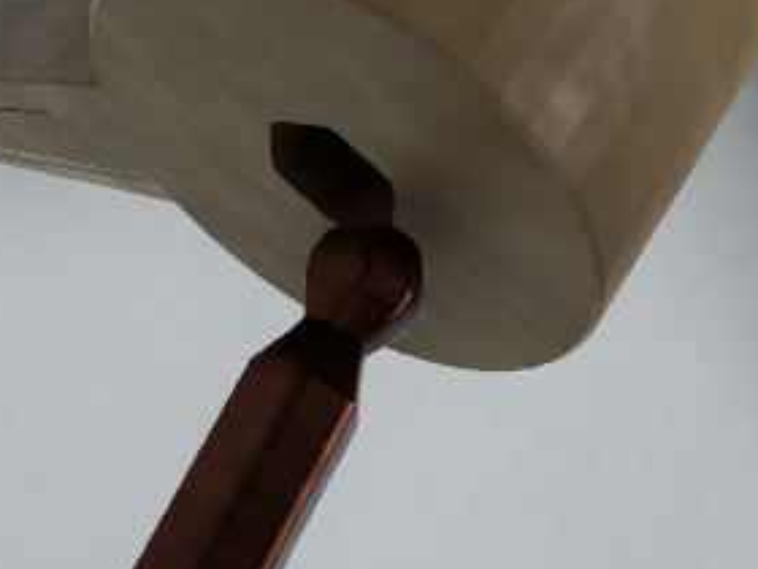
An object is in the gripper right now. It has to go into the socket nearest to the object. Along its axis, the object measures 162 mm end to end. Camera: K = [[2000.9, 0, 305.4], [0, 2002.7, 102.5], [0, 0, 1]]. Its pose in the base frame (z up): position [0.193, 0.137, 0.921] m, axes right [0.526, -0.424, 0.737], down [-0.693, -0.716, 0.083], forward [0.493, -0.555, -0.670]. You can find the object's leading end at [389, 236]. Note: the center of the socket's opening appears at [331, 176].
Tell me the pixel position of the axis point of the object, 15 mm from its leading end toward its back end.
[288, 421]
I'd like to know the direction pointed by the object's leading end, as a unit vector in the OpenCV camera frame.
[0.46, -0.78, 0.42]
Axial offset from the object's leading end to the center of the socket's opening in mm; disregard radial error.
2.5 mm
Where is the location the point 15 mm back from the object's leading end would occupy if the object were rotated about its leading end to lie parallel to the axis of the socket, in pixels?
[273, 403]
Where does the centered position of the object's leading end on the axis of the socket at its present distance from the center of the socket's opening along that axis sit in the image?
[312, 202]
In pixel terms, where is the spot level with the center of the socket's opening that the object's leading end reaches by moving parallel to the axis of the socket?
[407, 210]
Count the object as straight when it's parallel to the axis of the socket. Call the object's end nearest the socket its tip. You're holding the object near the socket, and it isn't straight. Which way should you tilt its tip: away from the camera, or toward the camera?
away
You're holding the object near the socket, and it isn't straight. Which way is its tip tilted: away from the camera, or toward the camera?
toward
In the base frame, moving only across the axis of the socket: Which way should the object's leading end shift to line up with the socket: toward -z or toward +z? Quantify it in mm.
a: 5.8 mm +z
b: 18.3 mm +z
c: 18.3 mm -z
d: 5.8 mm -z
d
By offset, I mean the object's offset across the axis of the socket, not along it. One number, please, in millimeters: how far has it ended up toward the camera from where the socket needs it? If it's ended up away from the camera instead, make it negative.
+2.5 mm
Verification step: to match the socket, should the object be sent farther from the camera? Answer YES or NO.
YES
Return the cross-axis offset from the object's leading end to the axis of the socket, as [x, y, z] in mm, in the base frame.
[0.0, 2.5, -5.8]
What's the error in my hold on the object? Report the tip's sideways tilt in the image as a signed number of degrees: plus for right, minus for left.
-6°
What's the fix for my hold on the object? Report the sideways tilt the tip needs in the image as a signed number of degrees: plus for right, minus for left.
6°
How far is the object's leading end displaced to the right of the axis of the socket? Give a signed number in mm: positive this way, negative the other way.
5.7
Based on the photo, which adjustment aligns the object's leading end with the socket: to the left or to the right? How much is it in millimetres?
left, 5.7 mm
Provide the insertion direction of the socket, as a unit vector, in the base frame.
[1.00, 0.00, 0.00]
